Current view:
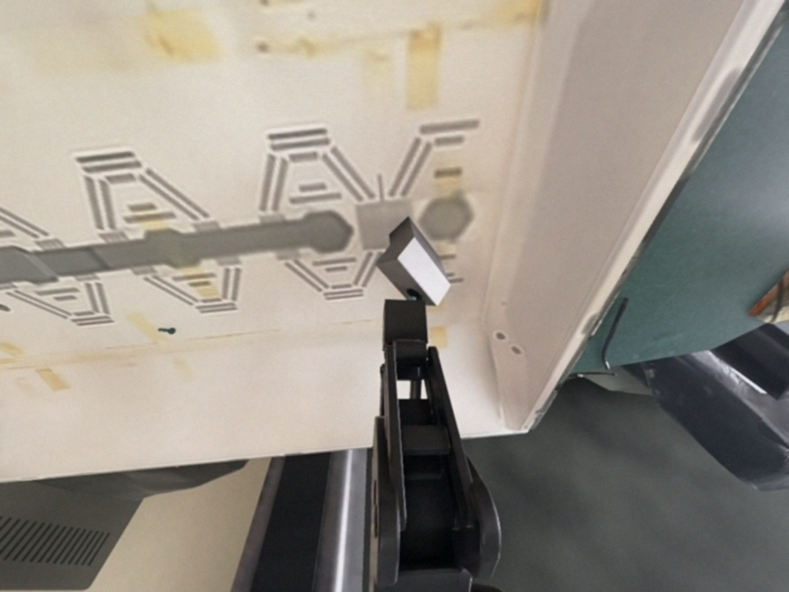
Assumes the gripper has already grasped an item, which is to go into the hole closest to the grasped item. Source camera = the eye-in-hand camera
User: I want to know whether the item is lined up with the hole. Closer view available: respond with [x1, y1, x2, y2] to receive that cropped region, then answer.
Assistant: [360, 250, 460, 350]
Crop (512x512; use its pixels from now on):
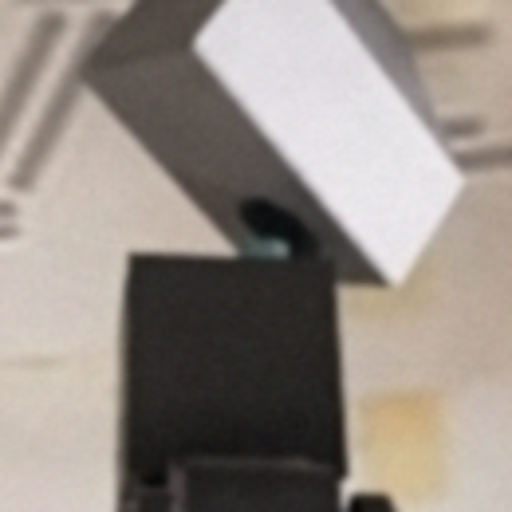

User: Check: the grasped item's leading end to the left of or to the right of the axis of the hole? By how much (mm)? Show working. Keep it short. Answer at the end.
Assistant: Leading end at (264, 244), hole at (278, 230)
Gap along the axis ≈ 2.2 mm
Pushed straight in, it lands at (276, 227)
Its miss has a component of 3.5 px to the left
Scale that way ≈ 10.51 px/mm
Offset = 3.5 / 10.51 = 0.3 mm
Answer: 0.3 mm left

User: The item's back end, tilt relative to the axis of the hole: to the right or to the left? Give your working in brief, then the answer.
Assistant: Leading end at (264, 244)
10 mm back along its center line: (257, 345)
If it were straight, that would be at (207, 325)
The difference has a component of 52.3 px to the right
At about 10.97 px/mm, that's 52.3 / 10.97 = 4.8 mm
Its back end leans asin(4.8 / 10) = 29° that way, so its leading end points to the left
Answer: Right

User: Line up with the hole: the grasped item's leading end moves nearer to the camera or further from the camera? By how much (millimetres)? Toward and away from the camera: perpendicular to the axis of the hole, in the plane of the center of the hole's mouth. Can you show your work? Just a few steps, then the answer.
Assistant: Leading end at (264, 244), hole at (278, 230)
Gap along the axis ≈ 2.2 mm
Pushed straight in, it lands at (276, 227)
Its miss has a component of 1.2 px nearer to the camera
Scale that way ≈ 4.49 px/mm
Offset = 1.2 / 4.49 = 0.3 mm
Answer: 0.3 mm further
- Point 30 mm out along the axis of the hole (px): (98, 489)
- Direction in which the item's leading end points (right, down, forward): [0.09, -0.93, 0.37]
